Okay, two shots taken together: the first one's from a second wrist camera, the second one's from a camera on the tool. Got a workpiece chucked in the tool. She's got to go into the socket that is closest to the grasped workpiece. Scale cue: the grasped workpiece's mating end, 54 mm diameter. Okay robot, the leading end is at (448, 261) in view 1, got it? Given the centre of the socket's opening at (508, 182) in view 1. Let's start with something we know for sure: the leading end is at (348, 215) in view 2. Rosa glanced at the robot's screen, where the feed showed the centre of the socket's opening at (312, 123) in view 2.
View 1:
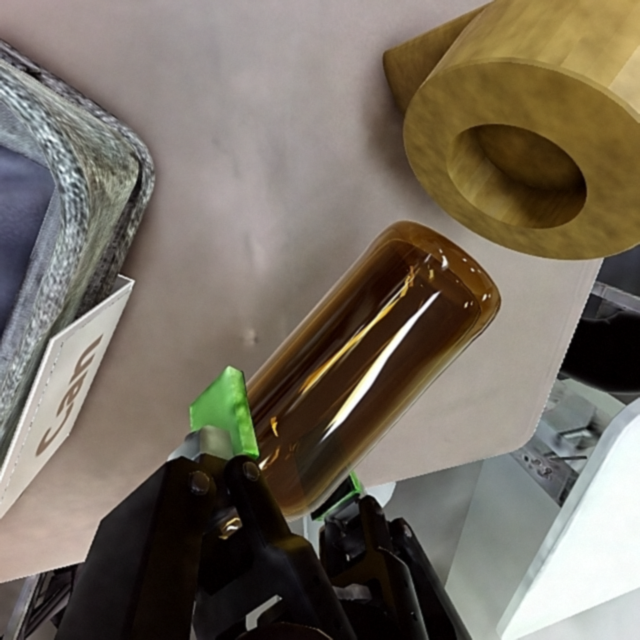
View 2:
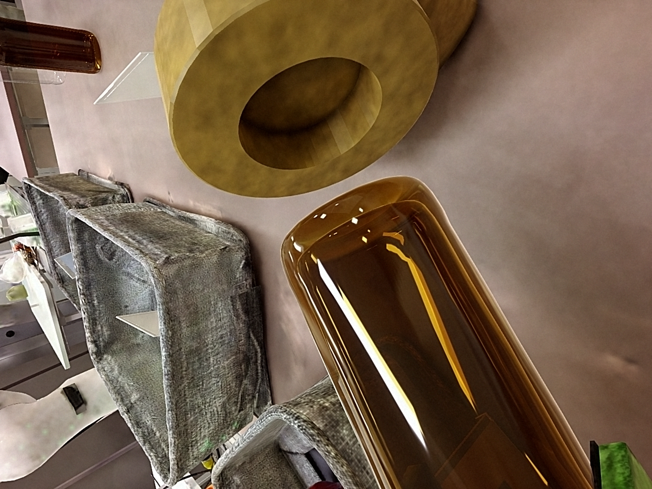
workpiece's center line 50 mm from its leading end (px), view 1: (360, 357)
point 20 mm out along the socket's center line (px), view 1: (478, 222)
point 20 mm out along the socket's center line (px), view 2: (330, 166)
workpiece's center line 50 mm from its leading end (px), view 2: (421, 360)
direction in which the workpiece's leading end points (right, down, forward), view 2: [-0.42, -0.87, 0.25]
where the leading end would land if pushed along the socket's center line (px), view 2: (311, 124)
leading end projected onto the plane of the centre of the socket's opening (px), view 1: (507, 180)
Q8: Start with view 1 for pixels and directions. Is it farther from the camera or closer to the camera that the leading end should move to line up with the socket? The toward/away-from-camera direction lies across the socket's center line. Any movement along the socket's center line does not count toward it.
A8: farther
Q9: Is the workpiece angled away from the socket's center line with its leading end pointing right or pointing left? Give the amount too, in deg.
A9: right, 6 degrees
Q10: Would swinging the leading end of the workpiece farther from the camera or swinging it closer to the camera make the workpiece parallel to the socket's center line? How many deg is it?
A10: farther, 5 degrees
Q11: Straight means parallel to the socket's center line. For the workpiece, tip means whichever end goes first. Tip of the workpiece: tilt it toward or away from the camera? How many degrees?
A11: Away, 5°
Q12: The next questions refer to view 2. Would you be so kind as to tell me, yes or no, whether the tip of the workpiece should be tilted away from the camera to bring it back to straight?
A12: Yes
